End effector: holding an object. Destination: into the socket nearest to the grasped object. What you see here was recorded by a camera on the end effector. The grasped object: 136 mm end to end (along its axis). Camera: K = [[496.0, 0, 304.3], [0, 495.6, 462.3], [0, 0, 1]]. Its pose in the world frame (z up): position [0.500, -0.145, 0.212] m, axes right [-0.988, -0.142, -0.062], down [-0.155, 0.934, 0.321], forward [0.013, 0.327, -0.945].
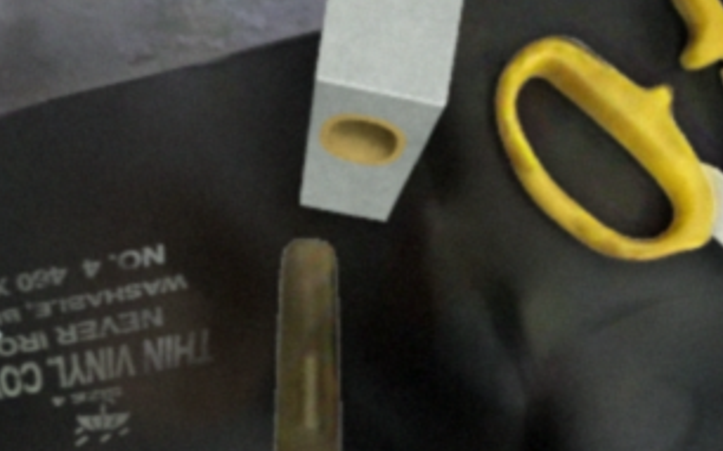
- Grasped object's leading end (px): (308, 248)
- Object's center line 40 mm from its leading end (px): (307, 424)
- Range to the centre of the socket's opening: 14.2 cm
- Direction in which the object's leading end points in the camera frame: [0.01, -0.99, 0.15]
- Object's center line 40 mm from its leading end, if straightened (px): (281, 426)
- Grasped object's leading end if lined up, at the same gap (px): (342, 269)
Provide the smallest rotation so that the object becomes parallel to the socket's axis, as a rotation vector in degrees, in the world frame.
[-10, 3, -8]
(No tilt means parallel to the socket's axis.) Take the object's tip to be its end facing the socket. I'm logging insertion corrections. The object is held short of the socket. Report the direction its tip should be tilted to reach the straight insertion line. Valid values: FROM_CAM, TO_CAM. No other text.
TO_CAM
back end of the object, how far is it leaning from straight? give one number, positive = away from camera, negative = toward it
-11°
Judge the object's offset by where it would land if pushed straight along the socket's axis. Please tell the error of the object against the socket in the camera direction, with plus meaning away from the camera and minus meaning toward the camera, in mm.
-9.4 mm
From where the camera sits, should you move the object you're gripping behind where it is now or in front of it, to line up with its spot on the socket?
Behind
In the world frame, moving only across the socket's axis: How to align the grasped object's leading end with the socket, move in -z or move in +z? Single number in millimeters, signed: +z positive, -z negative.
-9.3
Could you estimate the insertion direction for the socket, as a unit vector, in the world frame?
[0.00, -0.95, -0.30]
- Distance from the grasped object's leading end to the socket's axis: 12.6 mm
